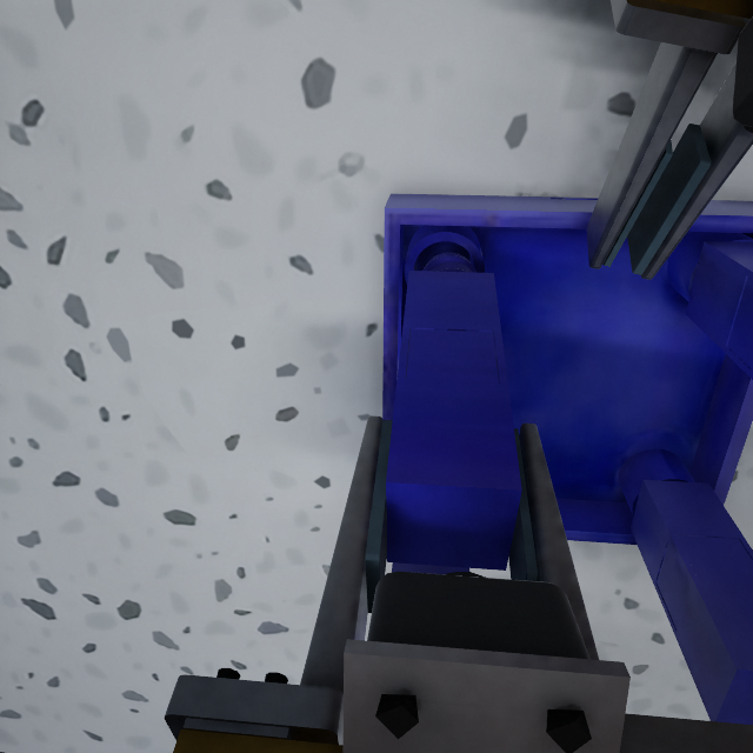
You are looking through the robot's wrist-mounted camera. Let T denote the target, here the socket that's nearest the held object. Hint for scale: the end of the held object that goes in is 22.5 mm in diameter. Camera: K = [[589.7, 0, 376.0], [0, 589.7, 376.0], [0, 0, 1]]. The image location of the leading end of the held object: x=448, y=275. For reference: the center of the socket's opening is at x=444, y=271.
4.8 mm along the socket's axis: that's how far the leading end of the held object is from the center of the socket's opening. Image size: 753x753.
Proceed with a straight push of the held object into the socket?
Not yet. Tilt the held object's tail end 11° nearer to the camera, pivoting on its leading end. Move the held object 1.8 mm to the left. Then push it straight in.
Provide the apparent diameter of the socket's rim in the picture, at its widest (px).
62 px
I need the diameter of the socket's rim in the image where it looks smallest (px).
59 px
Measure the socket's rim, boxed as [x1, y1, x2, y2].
[413, 241, 475, 300]
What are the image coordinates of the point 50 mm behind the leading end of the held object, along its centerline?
x=449, y=346
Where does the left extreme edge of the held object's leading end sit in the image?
x=423, y=276
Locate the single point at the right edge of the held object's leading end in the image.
x=474, y=274
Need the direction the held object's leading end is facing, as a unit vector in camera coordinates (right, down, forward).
[0.09, -0.61, 0.79]
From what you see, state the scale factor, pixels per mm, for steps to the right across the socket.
2.5
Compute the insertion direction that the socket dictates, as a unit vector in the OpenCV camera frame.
[0.10, -0.45, 0.89]
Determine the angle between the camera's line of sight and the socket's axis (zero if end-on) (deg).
17°
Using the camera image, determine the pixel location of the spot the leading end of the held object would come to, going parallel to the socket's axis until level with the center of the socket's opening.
x=448, y=271
